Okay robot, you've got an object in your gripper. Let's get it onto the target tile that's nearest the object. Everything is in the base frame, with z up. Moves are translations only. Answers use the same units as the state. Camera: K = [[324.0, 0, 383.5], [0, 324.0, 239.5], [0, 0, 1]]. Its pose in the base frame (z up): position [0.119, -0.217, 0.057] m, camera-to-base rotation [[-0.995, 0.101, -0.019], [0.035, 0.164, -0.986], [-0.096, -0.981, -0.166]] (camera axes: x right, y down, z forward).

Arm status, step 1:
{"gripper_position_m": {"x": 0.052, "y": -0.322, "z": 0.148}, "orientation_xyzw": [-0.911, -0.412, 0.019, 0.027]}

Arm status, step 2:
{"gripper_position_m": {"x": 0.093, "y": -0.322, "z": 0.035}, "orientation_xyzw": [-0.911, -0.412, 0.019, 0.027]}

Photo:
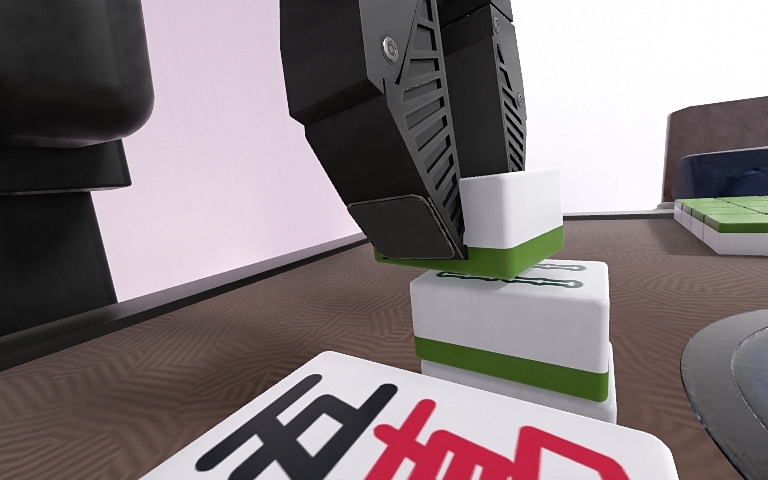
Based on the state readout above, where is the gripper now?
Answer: {"x": 0.093, "y": -0.322, "z": 0.035}
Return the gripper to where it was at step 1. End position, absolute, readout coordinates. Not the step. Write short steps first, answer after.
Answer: Now at {"x": 0.093, "y": -0.322, "z": 0.035}
Move by {"x": -0.041, "y": 0.000, "z": 0.113}
x: 0.093 - 0.041 = 0.052
y: -0.322 + 0.000 = -0.322
z: 0.035 + 0.113 = 0.148
Answer: {"x": 0.052, "y": -0.322, "z": 0.148}
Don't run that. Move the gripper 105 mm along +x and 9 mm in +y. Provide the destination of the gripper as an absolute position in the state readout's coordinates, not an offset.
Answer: {"x": 0.198, "y": -0.313, "z": 0.035}
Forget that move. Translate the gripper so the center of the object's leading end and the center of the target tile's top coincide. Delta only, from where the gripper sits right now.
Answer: {"x": -0.011, "y": 0.010, "z": -0.003}
